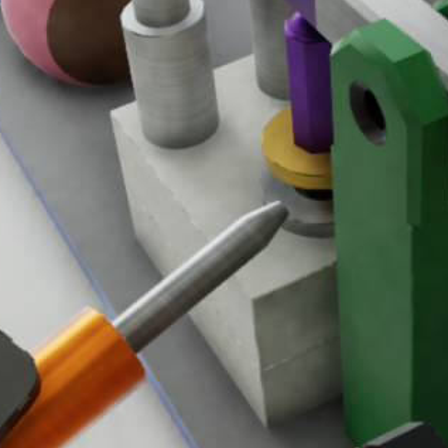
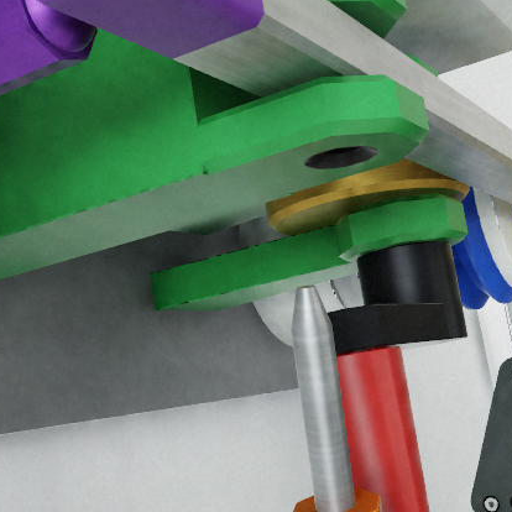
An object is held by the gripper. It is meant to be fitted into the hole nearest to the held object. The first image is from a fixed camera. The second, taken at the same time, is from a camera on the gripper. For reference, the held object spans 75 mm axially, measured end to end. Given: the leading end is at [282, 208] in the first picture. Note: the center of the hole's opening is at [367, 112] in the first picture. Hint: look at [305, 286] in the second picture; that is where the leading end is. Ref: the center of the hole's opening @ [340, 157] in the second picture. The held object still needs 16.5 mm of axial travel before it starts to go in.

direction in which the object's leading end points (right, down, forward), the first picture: [0.77, -0.59, 0.25]
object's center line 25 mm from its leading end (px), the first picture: [159, 309]
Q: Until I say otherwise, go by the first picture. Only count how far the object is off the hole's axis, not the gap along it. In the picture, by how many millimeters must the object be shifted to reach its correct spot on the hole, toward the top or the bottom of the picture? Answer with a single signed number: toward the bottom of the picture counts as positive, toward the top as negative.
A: -8 mm
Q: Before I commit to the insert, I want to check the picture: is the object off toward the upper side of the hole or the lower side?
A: It's off toward the lower side in the picture.
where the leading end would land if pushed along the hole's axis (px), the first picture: [375, 168]
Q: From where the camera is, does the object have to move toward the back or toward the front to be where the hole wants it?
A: front
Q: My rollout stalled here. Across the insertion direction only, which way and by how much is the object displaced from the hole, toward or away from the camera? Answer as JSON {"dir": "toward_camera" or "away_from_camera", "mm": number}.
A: {"dir": "away_from_camera", "mm": 6}
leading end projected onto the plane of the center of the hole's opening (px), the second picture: [288, 177]
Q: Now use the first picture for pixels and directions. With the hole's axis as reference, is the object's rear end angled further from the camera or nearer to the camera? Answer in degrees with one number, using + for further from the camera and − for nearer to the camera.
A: -3
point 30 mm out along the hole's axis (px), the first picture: [190, 186]
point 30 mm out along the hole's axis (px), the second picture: [376, 369]
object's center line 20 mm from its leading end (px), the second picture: [324, 420]
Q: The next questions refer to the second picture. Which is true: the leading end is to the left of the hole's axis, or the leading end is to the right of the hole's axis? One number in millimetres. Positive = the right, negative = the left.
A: -8
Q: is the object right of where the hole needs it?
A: no
